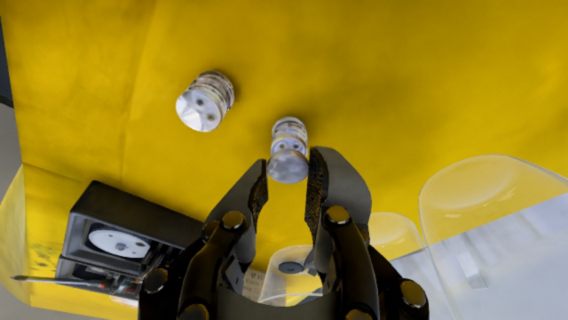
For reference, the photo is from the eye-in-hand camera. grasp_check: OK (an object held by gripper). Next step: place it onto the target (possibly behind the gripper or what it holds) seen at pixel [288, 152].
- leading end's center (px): (288, 162)
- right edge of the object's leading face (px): (307, 163)
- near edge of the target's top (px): (289, 137)
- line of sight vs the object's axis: 44°
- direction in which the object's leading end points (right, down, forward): [0.05, -0.69, 0.72]
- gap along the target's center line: 1.68 cm
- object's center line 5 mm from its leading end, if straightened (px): (288, 168)
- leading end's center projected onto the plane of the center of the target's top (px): (288, 145)
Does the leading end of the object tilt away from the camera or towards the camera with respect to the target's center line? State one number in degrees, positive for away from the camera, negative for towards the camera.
-2
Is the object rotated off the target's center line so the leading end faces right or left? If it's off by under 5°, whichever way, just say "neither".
neither
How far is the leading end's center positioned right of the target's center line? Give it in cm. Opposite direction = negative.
-0.01
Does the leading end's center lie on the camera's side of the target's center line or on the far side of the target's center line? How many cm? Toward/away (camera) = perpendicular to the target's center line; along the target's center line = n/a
camera's side, 0.58 cm
